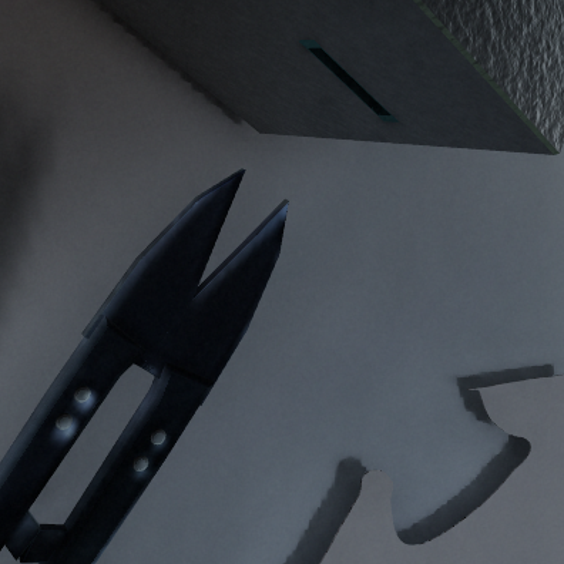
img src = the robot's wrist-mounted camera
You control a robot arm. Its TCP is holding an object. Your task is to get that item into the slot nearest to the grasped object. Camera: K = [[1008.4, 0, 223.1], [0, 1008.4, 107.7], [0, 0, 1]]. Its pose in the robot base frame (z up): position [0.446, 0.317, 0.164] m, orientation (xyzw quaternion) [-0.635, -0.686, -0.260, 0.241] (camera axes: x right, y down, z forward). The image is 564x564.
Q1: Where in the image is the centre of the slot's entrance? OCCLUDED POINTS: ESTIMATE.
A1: [350, 82]
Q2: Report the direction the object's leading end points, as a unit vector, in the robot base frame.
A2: [-0.87, 0.44, 0.25]
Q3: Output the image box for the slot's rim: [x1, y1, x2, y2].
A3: [307, 47, 391, 115]
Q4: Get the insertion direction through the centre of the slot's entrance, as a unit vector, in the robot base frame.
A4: [-0.88, 0.48, 0.00]
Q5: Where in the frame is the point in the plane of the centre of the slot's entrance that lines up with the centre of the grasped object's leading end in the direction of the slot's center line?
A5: [318, 71]
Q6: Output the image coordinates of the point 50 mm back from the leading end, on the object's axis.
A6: [96, 441]
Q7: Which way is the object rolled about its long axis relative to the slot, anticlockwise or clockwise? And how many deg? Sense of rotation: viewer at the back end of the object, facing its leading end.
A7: anticlockwise, 13°
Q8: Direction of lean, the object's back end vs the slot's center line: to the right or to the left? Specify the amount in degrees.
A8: left, 8°
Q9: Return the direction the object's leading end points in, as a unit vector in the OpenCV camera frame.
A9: [0.55, -0.83, 0.11]
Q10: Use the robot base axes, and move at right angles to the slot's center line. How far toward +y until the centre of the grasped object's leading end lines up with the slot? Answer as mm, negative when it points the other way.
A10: 2.8
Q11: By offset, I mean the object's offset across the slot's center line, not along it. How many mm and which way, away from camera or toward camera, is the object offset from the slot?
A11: 1.5 mm away from the camera.
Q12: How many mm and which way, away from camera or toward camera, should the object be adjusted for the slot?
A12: 1.5 mm toward the camera.
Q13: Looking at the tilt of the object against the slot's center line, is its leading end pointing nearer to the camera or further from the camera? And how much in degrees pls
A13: nearer, 12°
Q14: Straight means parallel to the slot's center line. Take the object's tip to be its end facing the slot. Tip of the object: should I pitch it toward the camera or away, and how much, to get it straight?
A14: Away, 12°
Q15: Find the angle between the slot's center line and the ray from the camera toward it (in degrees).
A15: 67°
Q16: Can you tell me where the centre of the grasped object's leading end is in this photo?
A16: [265, 184]
